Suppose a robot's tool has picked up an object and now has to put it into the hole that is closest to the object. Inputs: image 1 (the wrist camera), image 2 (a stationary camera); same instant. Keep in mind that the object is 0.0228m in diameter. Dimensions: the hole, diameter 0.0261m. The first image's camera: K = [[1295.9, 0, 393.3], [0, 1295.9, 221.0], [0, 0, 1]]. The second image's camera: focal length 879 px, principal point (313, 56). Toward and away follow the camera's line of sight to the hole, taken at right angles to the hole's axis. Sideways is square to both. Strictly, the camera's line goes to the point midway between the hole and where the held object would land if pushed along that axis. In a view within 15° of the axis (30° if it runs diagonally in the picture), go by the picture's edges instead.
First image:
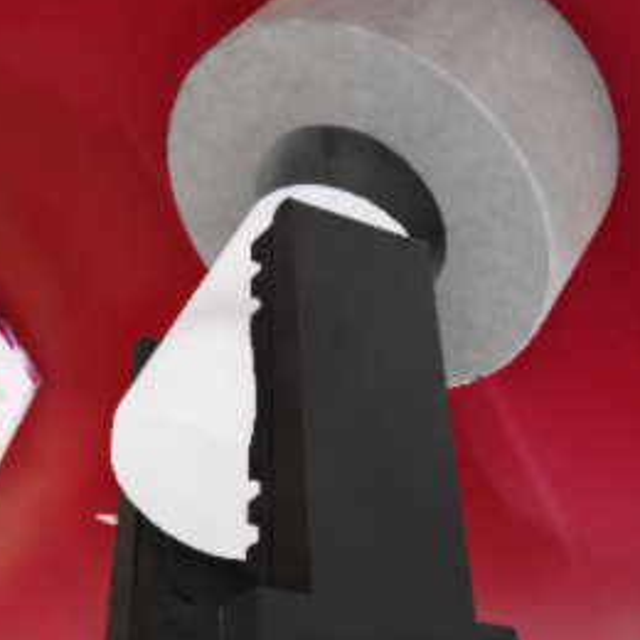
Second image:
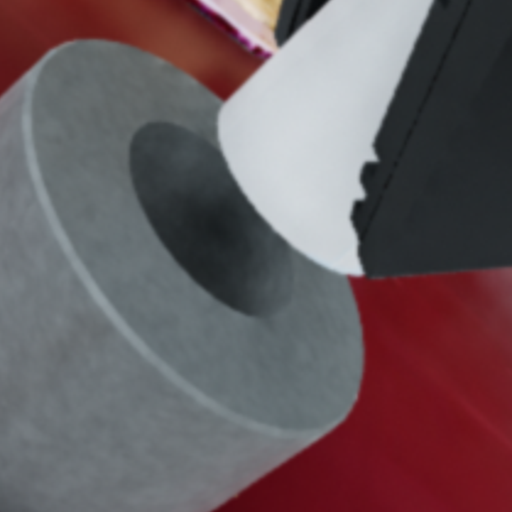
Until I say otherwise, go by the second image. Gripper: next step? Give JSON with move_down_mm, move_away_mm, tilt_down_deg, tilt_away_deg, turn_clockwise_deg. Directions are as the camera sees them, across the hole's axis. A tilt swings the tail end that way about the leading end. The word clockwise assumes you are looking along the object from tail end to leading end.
{"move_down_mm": -3.0, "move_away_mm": 5.3, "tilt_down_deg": 4, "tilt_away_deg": 5, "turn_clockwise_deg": 0}
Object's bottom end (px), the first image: (335, 269)
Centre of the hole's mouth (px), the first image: (348, 220)
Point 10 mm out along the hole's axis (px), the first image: (308, 267)
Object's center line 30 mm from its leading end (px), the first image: (212, 473)
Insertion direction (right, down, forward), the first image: [0.43, -0.53, 0.73]
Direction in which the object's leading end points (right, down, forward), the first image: [0.35, -0.60, 0.72]
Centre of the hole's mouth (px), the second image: (215, 214)
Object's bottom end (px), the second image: (303, 180)
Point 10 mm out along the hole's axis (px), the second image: (280, 162)
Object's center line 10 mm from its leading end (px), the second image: (370, 118)
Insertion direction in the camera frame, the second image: [-0.74, 0.62, 0.27]
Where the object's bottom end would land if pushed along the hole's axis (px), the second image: (214, 250)
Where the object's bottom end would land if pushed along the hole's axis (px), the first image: (386, 208)
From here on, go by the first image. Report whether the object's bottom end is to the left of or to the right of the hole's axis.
Right
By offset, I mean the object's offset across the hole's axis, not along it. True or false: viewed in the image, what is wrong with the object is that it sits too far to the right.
True
